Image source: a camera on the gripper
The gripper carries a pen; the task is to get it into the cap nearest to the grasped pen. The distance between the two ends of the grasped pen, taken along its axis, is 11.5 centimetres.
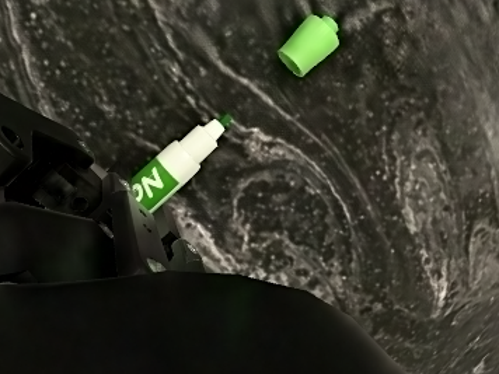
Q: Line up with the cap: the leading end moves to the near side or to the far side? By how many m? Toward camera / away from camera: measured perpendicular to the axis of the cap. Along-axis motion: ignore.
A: Hard to tell from this view: probably between 0.0010 m to the near side and 0.0090 m to the far side. A closer look or another angle would help.
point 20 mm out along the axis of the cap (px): [257, 95]
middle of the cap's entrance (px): [289, 64]
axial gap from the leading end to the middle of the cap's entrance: 0.0355 m
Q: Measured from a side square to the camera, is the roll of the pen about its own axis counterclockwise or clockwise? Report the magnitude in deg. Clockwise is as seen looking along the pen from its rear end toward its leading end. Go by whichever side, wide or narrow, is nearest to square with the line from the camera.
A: Can't tell exactly from this view: somewhere between 24° clockwise and 15° counterclockwise. A closer look or another angle would help.
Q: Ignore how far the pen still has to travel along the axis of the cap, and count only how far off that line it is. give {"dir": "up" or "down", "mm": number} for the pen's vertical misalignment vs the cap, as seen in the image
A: {"dir": "up", "mm": 1.8}
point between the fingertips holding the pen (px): [128, 202]
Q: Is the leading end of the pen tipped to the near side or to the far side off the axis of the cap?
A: far side
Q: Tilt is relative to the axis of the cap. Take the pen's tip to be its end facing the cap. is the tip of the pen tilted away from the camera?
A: yes
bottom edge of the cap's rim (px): [299, 74]
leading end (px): [228, 116]
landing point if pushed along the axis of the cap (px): [288, 60]
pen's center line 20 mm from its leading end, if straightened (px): [194, 148]
